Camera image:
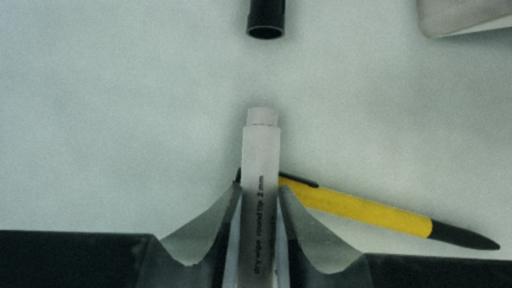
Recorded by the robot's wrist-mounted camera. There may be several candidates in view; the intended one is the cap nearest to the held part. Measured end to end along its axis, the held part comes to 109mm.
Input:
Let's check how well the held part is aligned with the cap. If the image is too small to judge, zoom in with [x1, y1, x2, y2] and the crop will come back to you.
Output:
[160, 0, 400, 240]
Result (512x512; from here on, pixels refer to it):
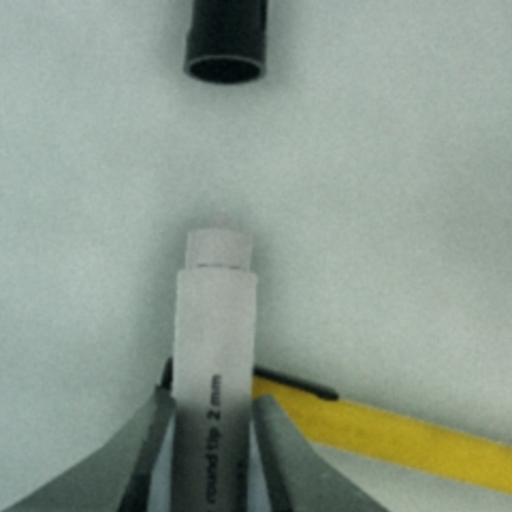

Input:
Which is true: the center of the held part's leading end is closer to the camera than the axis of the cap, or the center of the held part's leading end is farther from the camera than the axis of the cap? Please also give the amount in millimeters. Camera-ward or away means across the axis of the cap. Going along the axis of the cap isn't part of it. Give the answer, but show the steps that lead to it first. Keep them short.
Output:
Leading end at (222, 210), cap at (225, 71)
Gap along the axis ≈ 26.7 mm
Pushed straight in, it lands at (227, 79)
Its miss has a component of 8.0 px farther from the camera
Scale that way ≈ 1.73 px/mm
Offset = 8.0 / 1.73 = 4.6 mm
Final answer: 4.6 mm farther

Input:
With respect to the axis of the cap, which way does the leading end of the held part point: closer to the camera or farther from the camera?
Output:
farther

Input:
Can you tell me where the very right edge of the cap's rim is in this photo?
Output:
(261, 72)

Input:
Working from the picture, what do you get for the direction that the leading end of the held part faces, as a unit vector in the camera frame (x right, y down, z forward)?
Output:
[0.05, -0.99, 0.13]

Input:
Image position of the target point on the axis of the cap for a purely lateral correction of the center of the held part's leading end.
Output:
(219, 206)
